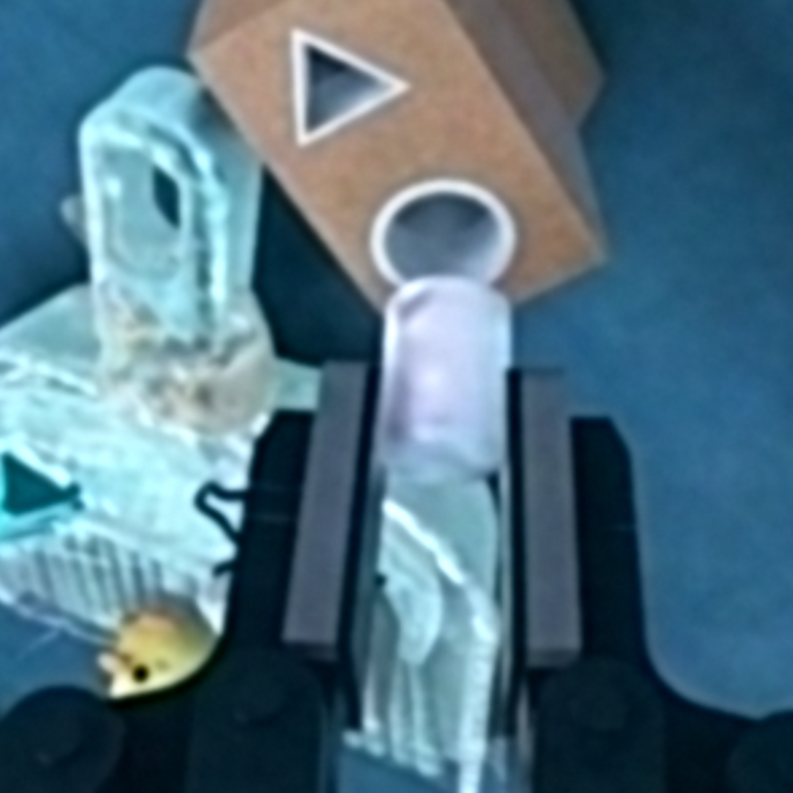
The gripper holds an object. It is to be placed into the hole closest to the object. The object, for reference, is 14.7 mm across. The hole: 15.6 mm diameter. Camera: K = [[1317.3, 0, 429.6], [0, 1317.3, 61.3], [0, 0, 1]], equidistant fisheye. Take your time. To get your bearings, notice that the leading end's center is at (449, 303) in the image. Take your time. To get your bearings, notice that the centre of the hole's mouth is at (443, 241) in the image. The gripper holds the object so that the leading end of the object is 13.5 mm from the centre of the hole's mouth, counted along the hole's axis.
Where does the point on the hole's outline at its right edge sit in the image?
(503, 237)
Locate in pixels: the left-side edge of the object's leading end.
(388, 303)
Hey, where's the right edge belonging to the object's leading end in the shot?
(510, 304)
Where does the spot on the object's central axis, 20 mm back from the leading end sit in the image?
(442, 454)
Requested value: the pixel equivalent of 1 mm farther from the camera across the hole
6.3
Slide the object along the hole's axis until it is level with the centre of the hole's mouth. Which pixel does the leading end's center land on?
(444, 241)
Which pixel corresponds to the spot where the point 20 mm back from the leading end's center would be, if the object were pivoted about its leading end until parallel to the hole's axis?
(457, 413)
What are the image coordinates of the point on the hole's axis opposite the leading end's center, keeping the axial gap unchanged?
(448, 304)
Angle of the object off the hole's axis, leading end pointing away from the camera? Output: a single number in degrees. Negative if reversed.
-21.9
